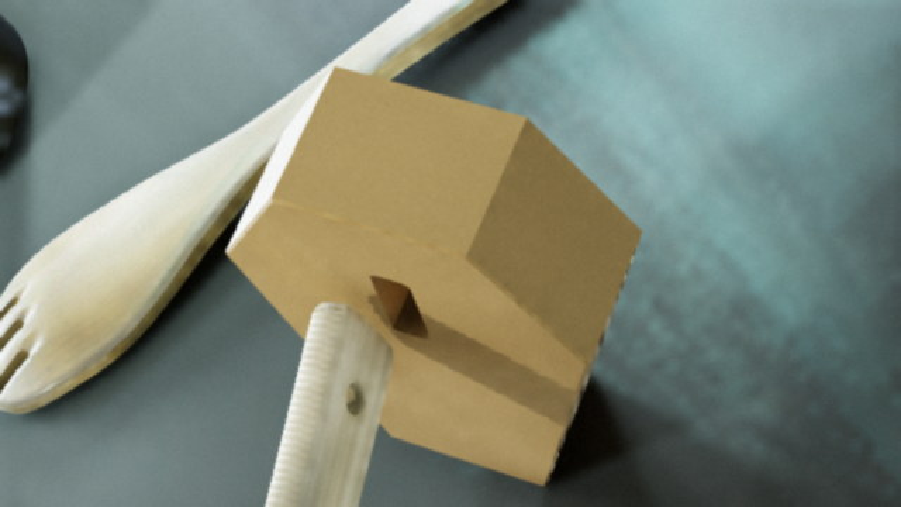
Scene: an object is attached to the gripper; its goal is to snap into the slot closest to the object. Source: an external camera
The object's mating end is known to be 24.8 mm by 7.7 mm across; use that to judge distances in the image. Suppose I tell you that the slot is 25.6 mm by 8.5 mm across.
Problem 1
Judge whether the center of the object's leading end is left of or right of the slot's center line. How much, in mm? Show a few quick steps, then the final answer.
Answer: Leading end at (358, 320), slot at (400, 308)
Gap along the axis ≈ 3.7 mm
Pushed straight in, it lands at (365, 304)
Its miss has a component of 33.6 px left
Scale that way ≈ 5.1 px/mm
Offset = 33.6 / 5.1 = 6.6 mm
Answer: 6.6 mm left
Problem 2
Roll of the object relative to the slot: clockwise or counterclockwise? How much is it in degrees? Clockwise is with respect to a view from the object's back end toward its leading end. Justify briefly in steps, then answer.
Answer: Across its leading end, its midline runs from (342, 319) to (374, 321)
Matched to the slot, that would run from (341, 318) to (375, 323)
So it's rolled about 13° counterclockwise
Answer: 13 degrees counterclockwise
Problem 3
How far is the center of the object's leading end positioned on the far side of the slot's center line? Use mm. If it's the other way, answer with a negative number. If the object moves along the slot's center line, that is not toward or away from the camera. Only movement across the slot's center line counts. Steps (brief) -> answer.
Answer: Leading end at (358, 320), slot at (400, 308)
Gap along the axis ≈ 3.7 mm
Pushed straight in, it lands at (365, 304)
Its miss has a component of 10.9 px away from the camera
Scale that way ≈ 1.7 px/mm
Offset = 10.9 / 1.7 = 6.4 mm
Answer: 6.4
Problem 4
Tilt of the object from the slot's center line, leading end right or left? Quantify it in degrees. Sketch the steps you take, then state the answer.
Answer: Leading end at (358, 320)
30 mm back along its center line: (319, 463)
If it were straight, that would be at (297, 456)
The difference has a component of 23.4 px right
At about 5.23 px/mm, that's 23.4 / 5.23 = 4.5 mm
Its back end leans asin(4.5 / 30) = 9° that way, so its leading end points left
Answer: 9 degrees left
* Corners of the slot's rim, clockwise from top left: (368, 273), (409, 285), (432, 341), (393, 329)
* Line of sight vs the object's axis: 70 degrees
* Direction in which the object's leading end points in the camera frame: [0.23, -0.90, 0.38]
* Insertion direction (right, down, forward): [0.37, -0.85, 0.37]
